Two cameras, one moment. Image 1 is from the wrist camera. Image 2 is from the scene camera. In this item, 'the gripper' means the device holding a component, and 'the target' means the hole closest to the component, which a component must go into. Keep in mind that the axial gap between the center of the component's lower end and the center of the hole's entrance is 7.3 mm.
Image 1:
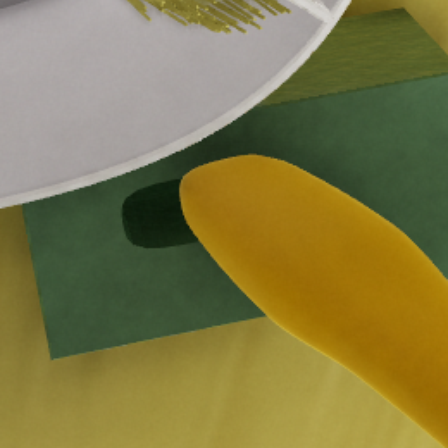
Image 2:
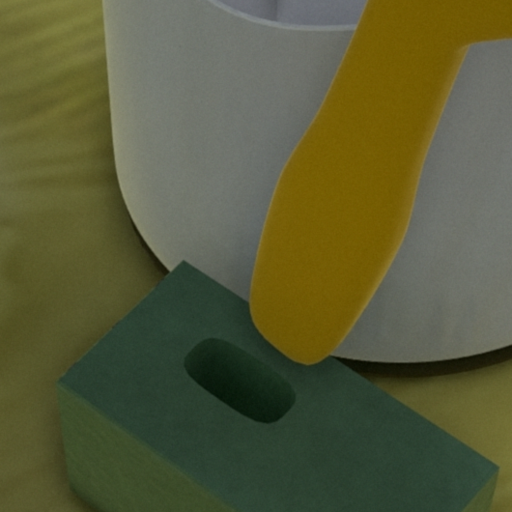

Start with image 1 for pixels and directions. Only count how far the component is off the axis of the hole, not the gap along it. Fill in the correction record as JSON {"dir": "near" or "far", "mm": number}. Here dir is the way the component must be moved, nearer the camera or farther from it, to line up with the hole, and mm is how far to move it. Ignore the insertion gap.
{"dir": "far", "mm": 6.8}

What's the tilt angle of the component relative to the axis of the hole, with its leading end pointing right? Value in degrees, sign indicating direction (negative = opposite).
-12
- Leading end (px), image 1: (217, 175)
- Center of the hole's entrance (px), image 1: (191, 210)
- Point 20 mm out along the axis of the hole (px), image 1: (209, 257)
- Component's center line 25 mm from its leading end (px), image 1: (277, 225)
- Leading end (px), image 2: (285, 341)
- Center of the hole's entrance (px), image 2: (239, 379)
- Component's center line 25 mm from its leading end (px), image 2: (313, 274)
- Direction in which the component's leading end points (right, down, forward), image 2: [-0.12, 0.47, 0.87]
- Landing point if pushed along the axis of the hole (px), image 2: (284, 364)
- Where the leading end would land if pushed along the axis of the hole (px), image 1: (210, 159)

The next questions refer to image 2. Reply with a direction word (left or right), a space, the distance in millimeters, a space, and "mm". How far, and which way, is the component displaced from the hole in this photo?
right 8.1 mm

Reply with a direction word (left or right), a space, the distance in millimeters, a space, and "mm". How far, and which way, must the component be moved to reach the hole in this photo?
left 8.1 mm
